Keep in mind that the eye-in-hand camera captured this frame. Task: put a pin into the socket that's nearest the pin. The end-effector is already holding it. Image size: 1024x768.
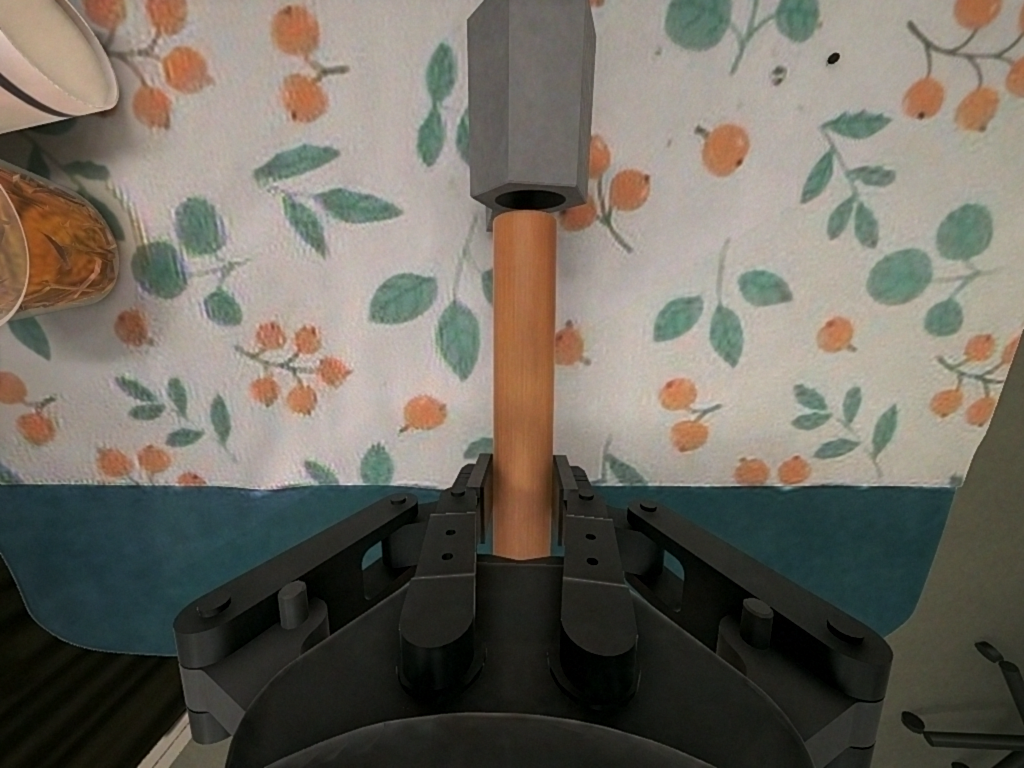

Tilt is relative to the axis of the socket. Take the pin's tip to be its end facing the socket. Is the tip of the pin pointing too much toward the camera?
No
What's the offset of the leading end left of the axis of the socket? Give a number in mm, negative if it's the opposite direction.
1.8
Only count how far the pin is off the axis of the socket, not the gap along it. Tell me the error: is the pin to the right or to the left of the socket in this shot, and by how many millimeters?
To the left, 1.8 millimeters
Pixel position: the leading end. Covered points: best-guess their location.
[525, 220]
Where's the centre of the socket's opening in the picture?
[530, 200]
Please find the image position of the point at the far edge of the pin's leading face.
[525, 229]
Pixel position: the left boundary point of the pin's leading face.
[492, 220]
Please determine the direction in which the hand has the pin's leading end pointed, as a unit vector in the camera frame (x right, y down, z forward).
[0.01, -0.99, -0.16]
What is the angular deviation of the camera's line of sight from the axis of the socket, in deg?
76°
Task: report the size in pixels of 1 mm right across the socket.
2.6
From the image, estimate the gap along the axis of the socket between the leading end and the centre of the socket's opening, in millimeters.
6.7 mm
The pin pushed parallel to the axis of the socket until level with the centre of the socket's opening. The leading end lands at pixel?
[525, 201]
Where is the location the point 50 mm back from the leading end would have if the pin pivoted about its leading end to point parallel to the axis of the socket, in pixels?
[523, 346]
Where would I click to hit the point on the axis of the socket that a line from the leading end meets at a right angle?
[529, 219]
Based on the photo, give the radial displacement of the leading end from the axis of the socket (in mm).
2.1 mm
